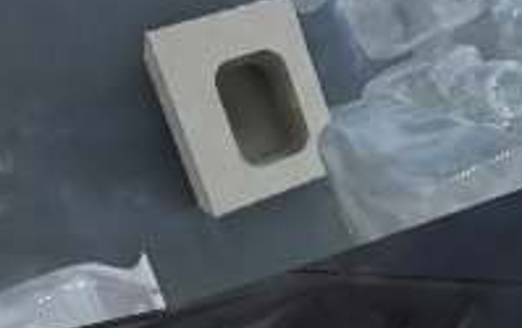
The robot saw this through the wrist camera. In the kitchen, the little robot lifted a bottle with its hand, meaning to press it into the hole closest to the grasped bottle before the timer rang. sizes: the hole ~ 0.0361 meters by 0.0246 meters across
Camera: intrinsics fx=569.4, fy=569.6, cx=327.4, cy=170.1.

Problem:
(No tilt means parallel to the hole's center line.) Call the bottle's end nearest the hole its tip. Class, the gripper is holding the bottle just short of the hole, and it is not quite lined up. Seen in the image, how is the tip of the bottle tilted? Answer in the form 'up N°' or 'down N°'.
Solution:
up 11°
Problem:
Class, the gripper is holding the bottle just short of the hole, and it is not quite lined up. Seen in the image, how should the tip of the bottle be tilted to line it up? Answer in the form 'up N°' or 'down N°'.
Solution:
down 11°
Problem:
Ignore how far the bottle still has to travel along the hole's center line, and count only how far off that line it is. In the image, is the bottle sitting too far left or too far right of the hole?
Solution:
Right
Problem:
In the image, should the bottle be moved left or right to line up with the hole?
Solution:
Left
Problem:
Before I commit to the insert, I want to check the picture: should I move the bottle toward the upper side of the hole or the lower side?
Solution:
Move it toward the upper side in the picture.
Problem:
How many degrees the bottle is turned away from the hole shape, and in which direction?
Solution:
5° counterclockwise
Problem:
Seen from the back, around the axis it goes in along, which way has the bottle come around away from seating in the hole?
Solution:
Counterclockwise
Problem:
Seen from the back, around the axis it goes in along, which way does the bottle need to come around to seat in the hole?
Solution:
Clockwise
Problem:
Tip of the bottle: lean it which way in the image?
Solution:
Left
